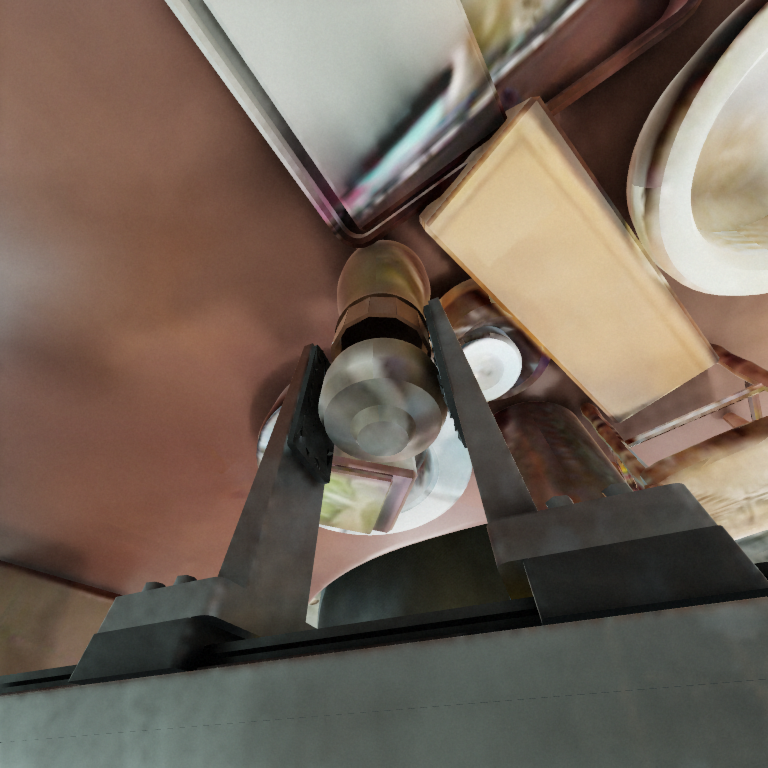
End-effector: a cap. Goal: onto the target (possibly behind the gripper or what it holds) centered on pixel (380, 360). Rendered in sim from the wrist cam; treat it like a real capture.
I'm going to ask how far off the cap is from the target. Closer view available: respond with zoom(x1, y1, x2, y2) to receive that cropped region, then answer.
zoom(300, 280, 490, 470)
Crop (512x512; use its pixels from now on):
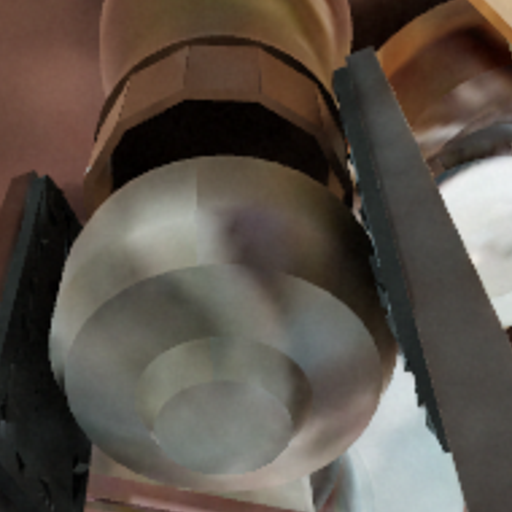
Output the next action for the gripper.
Tilt the cap's back end 6 degrees toward the viewer, pivoting on its leading end. Move the cap 1.1 mm to the left and 8.2 mm toward the viewer. Then push it straight on.
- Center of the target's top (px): (218, 217)
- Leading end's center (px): (223, 285)
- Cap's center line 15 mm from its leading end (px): (223, 362)
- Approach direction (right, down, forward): [0.01, -0.54, 0.84]
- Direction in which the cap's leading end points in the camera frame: [0.00, -0.62, 0.79]
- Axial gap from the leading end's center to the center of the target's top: 4.3 mm
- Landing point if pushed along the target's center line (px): (224, 269)
